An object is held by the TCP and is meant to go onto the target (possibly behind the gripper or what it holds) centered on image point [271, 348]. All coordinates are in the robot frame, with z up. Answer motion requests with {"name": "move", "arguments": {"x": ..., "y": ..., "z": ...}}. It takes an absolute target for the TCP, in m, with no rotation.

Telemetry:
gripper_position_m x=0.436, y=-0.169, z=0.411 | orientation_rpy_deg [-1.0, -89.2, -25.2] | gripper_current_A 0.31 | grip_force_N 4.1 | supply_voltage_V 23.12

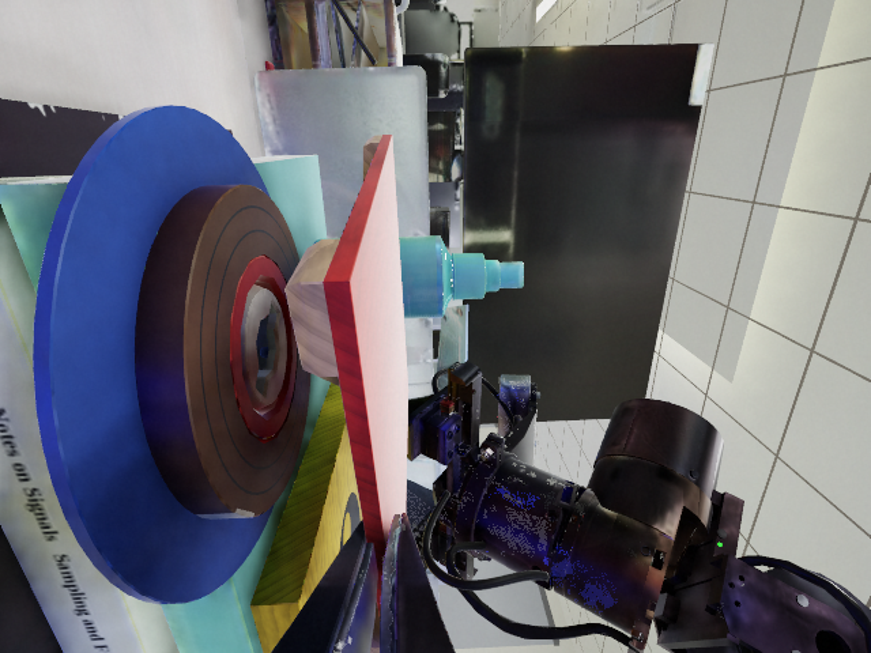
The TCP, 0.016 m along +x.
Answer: {"name": "move", "arguments": {"x": 0.452, "y": -0.169, "z": 0.411}}
